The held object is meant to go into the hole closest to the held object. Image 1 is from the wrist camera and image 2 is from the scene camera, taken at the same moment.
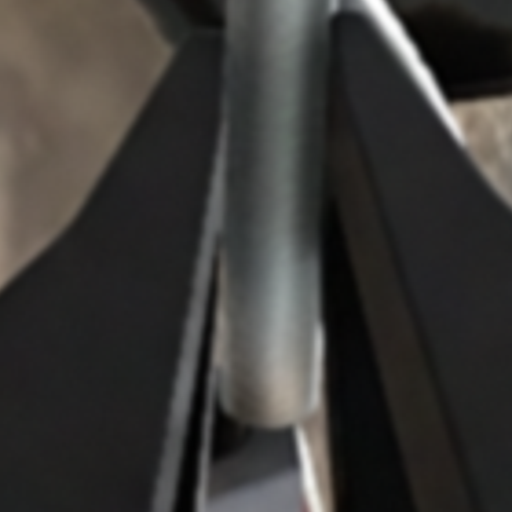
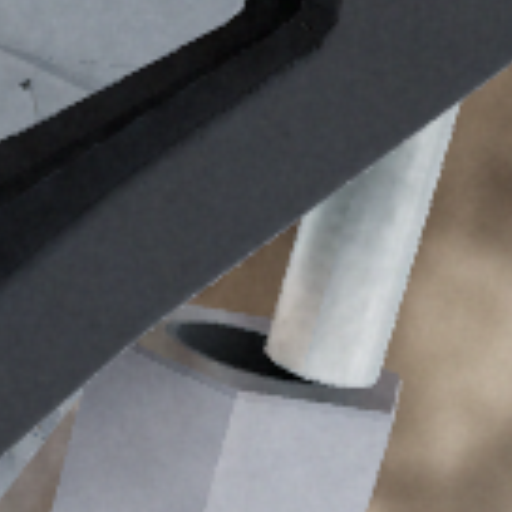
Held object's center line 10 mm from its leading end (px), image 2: (356, 242)
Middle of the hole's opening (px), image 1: (169, 424)
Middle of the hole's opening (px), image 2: (256, 352)
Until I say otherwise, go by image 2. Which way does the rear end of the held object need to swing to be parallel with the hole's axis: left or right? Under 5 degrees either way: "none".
none
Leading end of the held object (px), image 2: (317, 374)
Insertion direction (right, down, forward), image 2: [-0.28, 0.91, 0.30]
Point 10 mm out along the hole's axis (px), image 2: (292, 224)
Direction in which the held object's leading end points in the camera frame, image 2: [-0.29, 0.90, 0.32]
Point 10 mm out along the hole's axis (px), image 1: (168, 334)
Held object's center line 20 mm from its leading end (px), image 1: (276, 217)
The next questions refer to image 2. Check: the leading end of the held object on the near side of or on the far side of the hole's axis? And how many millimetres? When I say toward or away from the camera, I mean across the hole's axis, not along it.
7 mm to the near side
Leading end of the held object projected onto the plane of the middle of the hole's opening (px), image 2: (312, 392)
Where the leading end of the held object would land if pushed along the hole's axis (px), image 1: (267, 418)
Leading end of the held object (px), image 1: (268, 407)
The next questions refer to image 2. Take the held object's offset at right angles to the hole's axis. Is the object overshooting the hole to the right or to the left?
right
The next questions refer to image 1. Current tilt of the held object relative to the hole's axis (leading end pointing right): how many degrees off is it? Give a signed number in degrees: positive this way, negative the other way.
-1
